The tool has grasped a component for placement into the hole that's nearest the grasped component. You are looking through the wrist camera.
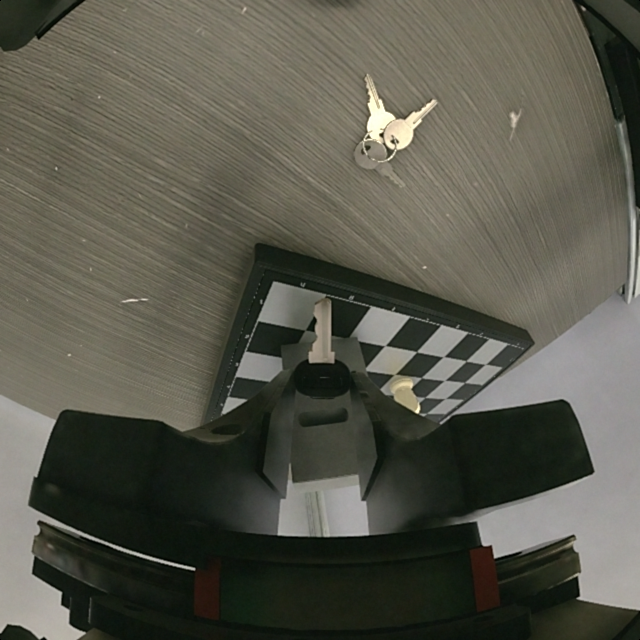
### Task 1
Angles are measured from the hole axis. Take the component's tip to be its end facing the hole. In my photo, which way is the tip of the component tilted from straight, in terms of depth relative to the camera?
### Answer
Toward the camera

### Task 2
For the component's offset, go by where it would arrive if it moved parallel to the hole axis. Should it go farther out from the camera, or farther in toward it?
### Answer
Farther out from the camera, 8.0 mm.

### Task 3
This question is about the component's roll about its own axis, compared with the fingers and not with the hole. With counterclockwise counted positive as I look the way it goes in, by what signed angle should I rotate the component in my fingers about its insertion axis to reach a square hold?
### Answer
2°

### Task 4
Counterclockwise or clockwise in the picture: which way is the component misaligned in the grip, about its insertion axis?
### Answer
clockwise

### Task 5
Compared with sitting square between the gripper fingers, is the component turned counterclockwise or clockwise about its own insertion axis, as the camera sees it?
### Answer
Clockwise

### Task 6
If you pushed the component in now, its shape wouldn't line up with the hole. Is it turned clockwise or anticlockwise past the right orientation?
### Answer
It's turned clockwise past it.

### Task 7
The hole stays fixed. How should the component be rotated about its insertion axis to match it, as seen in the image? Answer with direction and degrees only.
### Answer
counterclockwise 10 degrees
